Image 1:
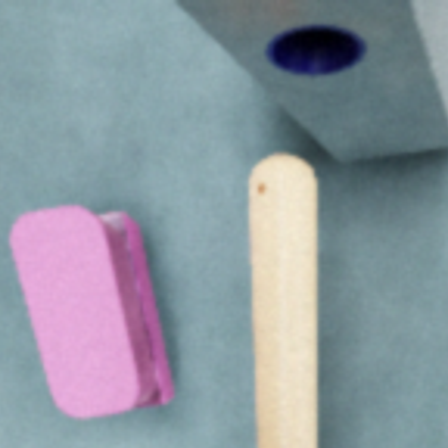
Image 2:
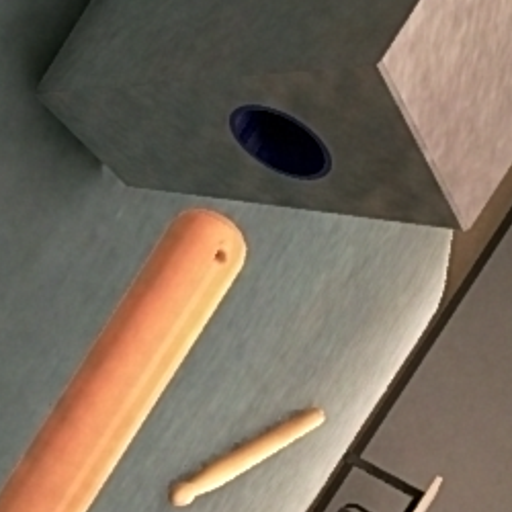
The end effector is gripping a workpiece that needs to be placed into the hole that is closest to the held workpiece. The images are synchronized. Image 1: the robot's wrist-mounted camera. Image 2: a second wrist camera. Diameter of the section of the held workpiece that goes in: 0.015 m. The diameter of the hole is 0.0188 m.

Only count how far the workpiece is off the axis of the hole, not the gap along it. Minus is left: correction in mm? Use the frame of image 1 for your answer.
7.7 mm

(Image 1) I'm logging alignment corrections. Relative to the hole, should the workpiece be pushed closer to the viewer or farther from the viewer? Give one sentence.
It should be pushed farther from the viewer.
